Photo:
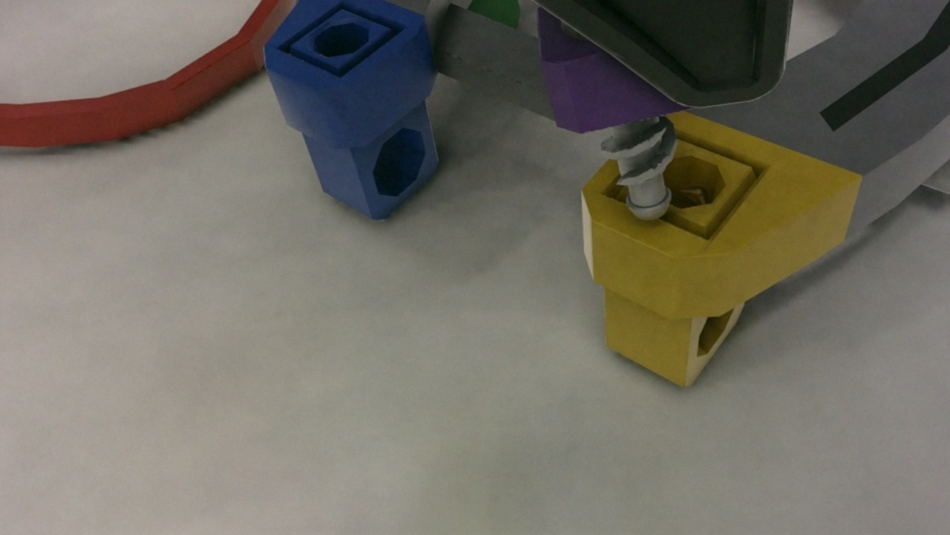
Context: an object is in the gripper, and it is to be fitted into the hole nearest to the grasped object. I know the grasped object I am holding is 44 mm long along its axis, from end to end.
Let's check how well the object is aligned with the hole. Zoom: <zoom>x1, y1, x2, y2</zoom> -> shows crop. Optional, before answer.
<zoom>500, 40, 810, 350</zoom>
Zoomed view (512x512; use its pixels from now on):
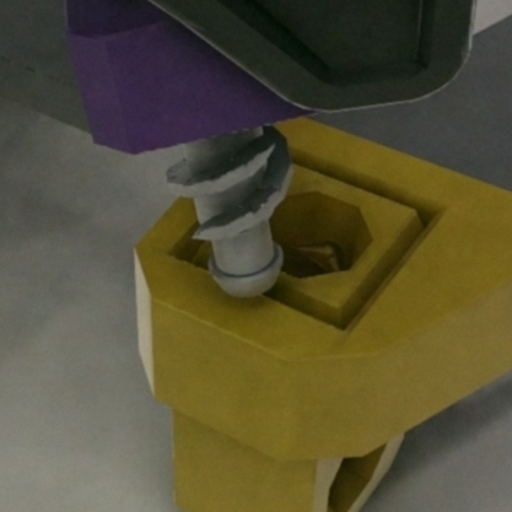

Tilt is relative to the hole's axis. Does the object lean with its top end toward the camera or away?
away

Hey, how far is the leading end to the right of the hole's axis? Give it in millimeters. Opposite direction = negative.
-5

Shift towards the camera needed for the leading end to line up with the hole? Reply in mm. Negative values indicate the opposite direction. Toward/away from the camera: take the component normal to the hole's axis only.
-10

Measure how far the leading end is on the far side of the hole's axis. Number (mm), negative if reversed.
-10

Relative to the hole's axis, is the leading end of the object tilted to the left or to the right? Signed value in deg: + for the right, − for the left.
+9.9
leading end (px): (249, 281)
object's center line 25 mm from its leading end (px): (206, 54)
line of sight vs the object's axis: 51.9°
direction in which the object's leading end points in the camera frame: [0.27, 0.73, 0.62]
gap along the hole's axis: 2 mm
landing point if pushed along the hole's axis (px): (248, 297)
